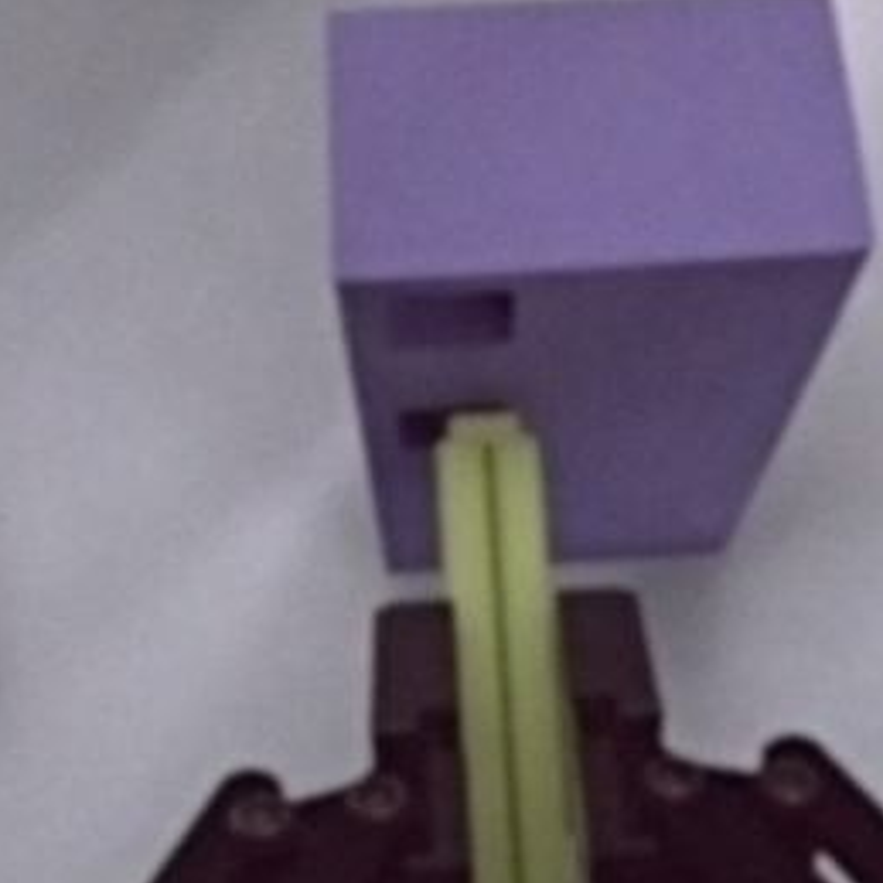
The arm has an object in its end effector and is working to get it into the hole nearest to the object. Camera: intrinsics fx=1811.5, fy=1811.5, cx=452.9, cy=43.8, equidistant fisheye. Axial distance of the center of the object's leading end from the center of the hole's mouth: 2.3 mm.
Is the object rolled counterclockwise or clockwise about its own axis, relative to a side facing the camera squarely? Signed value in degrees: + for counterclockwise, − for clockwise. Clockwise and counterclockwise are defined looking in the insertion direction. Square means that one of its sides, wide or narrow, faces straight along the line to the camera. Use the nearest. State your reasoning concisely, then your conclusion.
Across its leading end, its midline runs from (448,427) to (517,423)
Square to the camera, that would run from (448,428) to (517,423)
So it's rolled about 1° clockwise
Final answer: -1
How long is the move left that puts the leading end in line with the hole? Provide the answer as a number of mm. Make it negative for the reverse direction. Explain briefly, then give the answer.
Leading end at (482,425), hole at (453,427)
Gap along the axis ≈ 2.3 mm
Pushed straight in, it lands at (481,405)
Its miss has a component of 29.7 px right
Scale that way ≈ 9.32 px/mm
Offset = 29.7 / 9.32 = 3.2 mm
Final answer: 3.2
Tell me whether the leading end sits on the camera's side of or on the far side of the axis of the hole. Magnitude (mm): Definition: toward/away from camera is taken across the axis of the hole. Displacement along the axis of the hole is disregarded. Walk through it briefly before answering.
Leading end at (482,425), hole at (453,427)
Gap along the axis ≈ 2.3 mm
Pushed straight in, it lands at (481,405)
Its miss has a component of 20.3 px towards the camera
Scale that way ≈ 3.03 px/mm
Offset = 20.3 / 3.03 = 6.7 mm
Final answer: 6.7 mm to the camera's side
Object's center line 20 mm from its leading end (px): (495,610)
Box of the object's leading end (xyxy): [448, 409, 518, 441]
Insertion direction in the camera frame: [-0.05, -0.86, 0.51]
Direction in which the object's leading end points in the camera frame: [-0.06, -0.87, 0.50]
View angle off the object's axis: 72 deg
